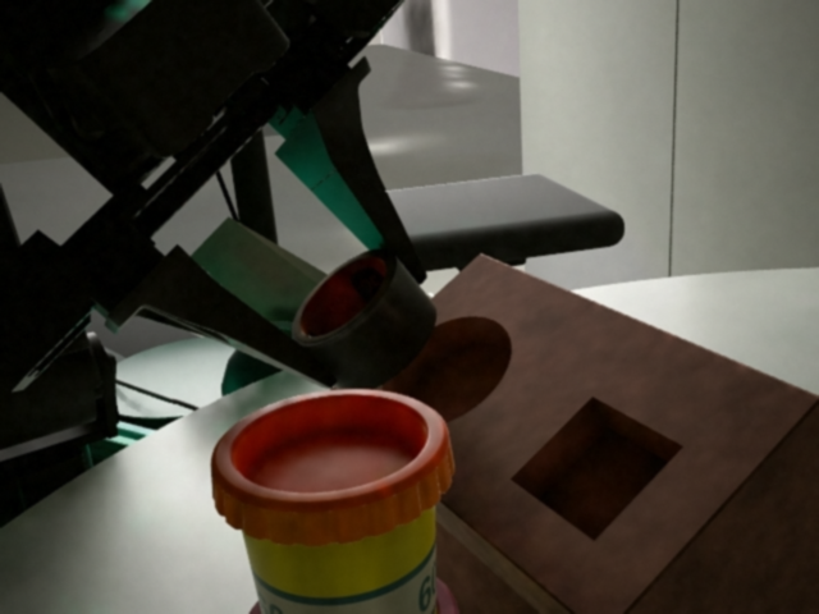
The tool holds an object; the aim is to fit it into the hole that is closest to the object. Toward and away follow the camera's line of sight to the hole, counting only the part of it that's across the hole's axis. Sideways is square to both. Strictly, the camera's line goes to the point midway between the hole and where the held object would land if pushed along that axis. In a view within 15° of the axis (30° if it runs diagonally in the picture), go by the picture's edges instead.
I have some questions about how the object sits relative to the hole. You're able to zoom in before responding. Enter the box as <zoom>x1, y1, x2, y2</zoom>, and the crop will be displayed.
<zoom>250, 230, 560, 540</zoom>
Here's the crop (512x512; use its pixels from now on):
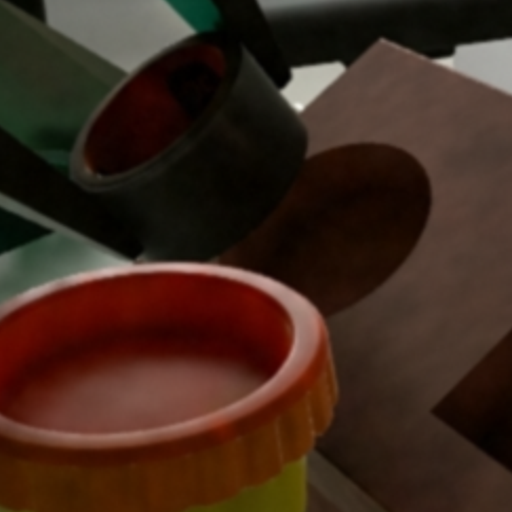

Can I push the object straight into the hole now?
No. Tilt the object's tail end 6 degrees to the right and 6 degrees toward the viewer, pivoting on its leading end. Shift the object 13 mm to the right and 15 mm toward the viewer. Then push it straight in.

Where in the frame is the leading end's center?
[222, 188]

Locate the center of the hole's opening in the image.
[321, 230]

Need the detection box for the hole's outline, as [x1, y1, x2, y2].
[217, 142, 431, 326]

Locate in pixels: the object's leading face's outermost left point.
[139, 257]

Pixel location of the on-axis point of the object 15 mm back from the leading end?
[181, 142]

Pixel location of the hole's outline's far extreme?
[280, 172]

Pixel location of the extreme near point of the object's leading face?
[250, 236]

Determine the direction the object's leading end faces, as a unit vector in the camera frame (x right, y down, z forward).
[0.57, 0.67, 0.47]

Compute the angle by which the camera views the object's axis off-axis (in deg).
61 degrees

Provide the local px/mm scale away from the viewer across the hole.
2.9

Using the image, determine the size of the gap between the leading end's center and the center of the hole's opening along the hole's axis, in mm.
13 mm
